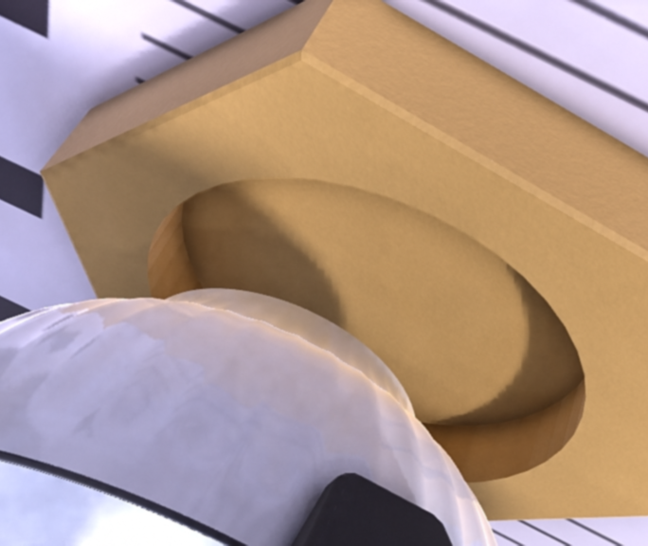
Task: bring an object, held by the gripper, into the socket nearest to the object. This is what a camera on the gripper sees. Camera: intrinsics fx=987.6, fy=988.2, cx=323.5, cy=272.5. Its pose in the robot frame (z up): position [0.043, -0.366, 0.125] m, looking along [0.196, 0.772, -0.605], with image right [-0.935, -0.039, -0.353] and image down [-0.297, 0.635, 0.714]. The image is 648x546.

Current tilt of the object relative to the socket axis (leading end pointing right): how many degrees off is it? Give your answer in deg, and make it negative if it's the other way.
-1
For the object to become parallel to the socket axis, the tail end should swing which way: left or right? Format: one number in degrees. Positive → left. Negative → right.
1
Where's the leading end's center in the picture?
(273, 394)
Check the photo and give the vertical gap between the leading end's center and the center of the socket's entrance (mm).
11.3
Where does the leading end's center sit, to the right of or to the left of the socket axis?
left
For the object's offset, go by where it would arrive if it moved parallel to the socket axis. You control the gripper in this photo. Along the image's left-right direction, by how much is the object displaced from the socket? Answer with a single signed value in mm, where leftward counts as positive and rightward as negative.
+10.0 mm
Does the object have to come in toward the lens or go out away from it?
in
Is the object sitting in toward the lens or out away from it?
out
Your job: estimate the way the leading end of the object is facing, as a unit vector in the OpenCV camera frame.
[0.33, -0.69, 0.65]
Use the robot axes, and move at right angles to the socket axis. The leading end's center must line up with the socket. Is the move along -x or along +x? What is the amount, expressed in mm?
11.3 mm -x
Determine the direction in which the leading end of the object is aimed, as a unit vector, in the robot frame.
[0.02, 0.05, -1.00]
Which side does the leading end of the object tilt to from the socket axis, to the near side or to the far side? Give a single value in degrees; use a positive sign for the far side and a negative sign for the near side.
3
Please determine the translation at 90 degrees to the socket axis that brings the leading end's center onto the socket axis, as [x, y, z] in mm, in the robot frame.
[-11.3, -5.0, 0.0]
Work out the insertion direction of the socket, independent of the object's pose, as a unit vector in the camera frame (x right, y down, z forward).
[0.35, -0.71, 0.60]
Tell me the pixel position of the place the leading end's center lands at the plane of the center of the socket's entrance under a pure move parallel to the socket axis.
(295, 347)
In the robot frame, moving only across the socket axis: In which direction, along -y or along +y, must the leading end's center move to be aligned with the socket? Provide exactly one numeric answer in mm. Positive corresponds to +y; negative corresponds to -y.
-5.0
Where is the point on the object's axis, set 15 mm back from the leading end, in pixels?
(241, 461)
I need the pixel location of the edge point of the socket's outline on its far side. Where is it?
(304, 446)
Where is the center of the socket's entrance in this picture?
(353, 350)
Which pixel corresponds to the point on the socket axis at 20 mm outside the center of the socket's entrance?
(314, 440)
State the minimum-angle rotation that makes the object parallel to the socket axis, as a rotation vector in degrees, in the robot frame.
[-3, 1, 0]
